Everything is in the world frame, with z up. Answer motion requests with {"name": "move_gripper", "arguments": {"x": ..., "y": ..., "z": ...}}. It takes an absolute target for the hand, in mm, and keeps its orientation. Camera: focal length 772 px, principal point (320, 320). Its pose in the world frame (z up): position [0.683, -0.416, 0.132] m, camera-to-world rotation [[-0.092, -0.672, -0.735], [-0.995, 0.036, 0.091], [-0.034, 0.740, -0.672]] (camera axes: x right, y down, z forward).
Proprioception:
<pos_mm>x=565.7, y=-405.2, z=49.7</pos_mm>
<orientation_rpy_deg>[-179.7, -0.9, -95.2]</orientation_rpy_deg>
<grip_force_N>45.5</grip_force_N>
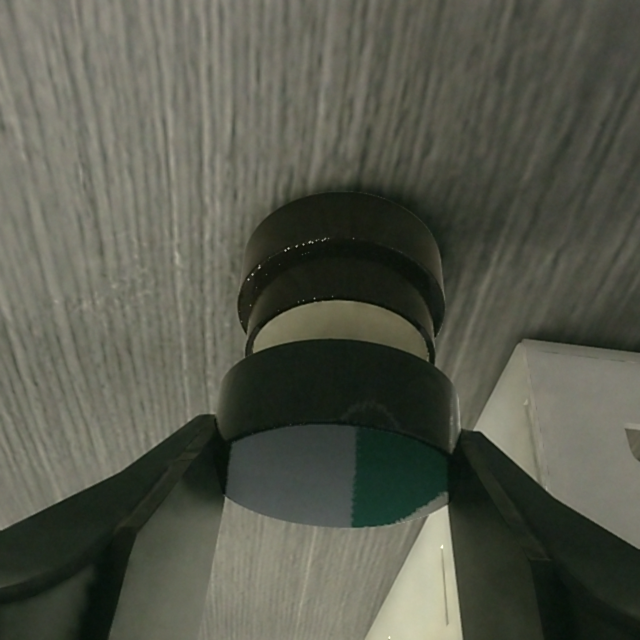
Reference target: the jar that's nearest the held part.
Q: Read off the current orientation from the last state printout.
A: [-179.7, -0.9, -95.2]
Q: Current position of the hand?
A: x=565.7, y=-405.2, z=49.7
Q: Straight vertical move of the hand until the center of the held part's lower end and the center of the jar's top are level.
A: {"name": "move_gripper", "arguments": {"x": 565.7, "y": -405.2, "z": 33.6}}
